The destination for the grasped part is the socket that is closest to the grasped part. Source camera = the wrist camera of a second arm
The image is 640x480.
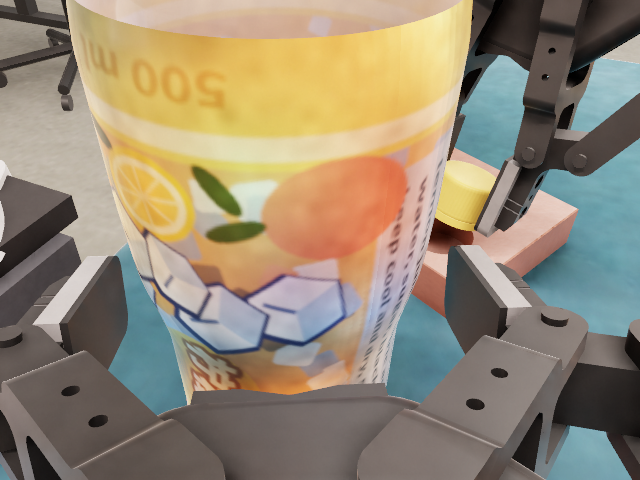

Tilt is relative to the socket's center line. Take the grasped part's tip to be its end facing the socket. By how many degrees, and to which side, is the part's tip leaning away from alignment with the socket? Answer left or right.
12 degrees, left
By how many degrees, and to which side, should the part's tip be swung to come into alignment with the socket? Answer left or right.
12 degrees, right
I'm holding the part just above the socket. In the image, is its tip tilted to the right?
No
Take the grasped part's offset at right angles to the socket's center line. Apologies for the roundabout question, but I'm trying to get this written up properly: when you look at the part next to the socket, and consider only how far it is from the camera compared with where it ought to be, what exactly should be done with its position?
Move it farther from the camera
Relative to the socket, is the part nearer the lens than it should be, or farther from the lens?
Nearer
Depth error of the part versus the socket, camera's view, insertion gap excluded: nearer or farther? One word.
nearer
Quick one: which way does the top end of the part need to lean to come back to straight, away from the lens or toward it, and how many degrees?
Toward the lens, 10°
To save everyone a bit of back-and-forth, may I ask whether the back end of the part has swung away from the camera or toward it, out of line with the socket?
Away
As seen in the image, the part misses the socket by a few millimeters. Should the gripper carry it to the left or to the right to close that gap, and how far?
To the left, 5 mm
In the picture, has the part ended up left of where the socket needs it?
No
